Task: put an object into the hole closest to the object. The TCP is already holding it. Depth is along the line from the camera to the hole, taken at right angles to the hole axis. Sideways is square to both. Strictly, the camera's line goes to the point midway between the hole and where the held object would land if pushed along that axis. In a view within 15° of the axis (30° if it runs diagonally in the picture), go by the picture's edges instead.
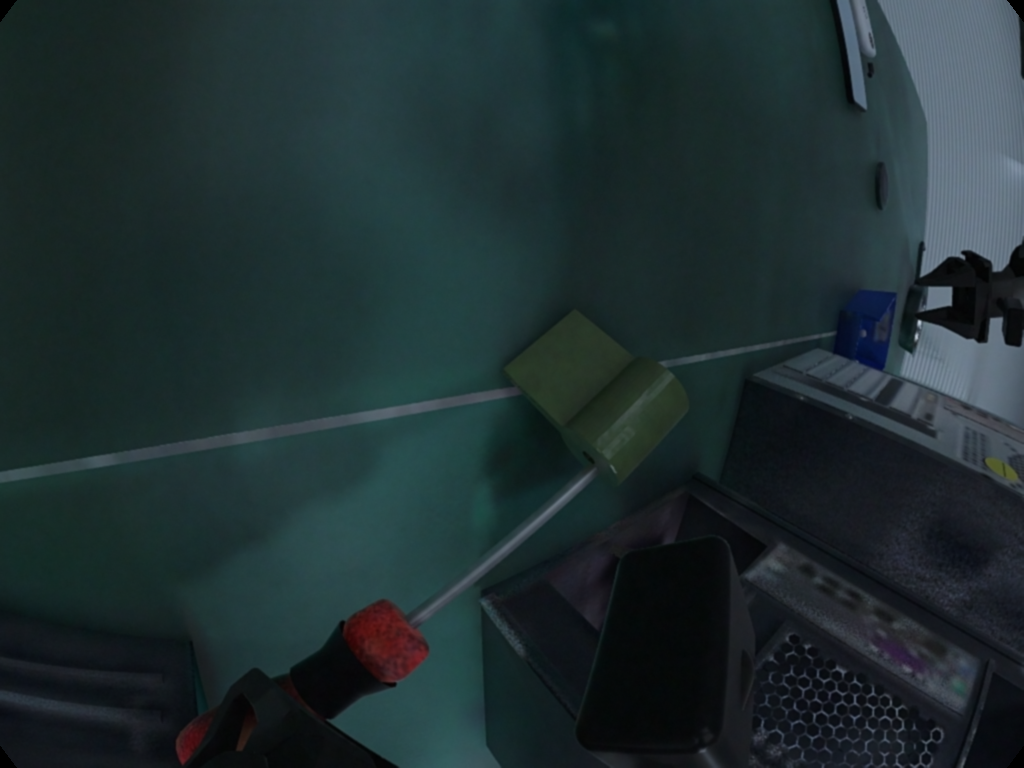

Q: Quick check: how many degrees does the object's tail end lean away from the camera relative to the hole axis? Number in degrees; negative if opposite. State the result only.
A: -11

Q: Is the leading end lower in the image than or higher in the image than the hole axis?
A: lower

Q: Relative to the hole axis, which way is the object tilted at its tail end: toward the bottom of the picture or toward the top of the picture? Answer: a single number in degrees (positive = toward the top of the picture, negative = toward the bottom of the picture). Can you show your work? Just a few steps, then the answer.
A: Leading end at (594, 468)
50 mm back along its center line: (495, 556)
If it were straight, that would be at (496, 559)
The difference has a component of 3.4 px toward the top of the picture
At about 2.79 px/mm, that's 3.4 / 2.79 = 1.2 mm
Its tail end leans asin(1.2 / 50) = 1° that way, so its leading end points toward the bottom of the picture
Answer: 1

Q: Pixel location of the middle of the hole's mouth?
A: (588, 457)

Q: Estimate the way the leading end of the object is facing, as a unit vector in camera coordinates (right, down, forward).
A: [0.74, -0.54, 0.40]

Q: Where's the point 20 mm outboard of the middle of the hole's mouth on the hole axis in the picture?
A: (550, 493)

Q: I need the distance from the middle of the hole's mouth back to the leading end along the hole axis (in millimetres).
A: 1.0 mm

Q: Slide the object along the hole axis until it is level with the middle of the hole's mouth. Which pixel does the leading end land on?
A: (596, 466)
